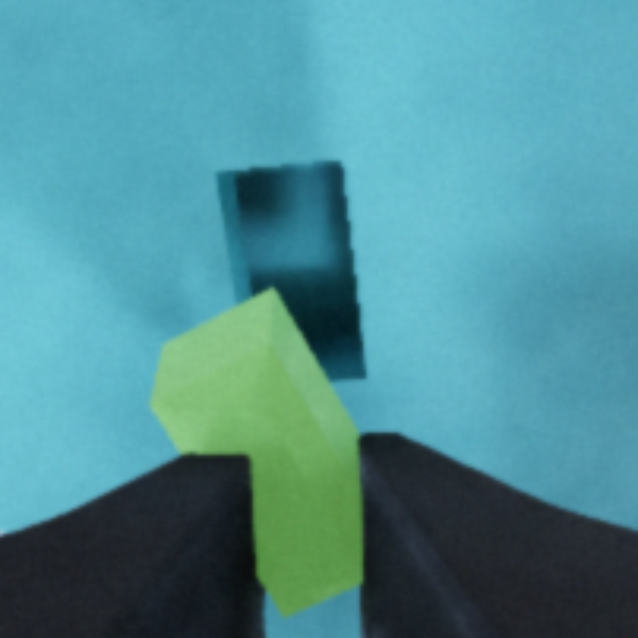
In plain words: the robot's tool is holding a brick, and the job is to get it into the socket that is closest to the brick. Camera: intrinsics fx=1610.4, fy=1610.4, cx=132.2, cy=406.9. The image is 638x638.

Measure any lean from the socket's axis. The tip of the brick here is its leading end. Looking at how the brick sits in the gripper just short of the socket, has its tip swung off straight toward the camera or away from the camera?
Its tip has swung 7.0° away from the camera.
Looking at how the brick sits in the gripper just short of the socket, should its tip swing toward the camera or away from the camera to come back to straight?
Its tip should swing 7.0° toward the camera.
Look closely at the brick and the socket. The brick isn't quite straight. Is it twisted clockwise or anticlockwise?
anticlockwise
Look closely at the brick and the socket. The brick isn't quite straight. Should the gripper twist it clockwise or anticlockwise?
clockwise
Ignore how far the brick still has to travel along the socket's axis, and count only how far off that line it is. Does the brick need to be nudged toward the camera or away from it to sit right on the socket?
Toward it
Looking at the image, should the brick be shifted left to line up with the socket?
Yes
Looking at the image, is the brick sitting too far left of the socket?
No
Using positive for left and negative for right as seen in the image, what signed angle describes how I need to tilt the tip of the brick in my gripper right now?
-3.3°
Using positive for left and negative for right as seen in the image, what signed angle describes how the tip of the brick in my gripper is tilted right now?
3.3°
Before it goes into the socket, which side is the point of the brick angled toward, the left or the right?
It's angled toward the left.
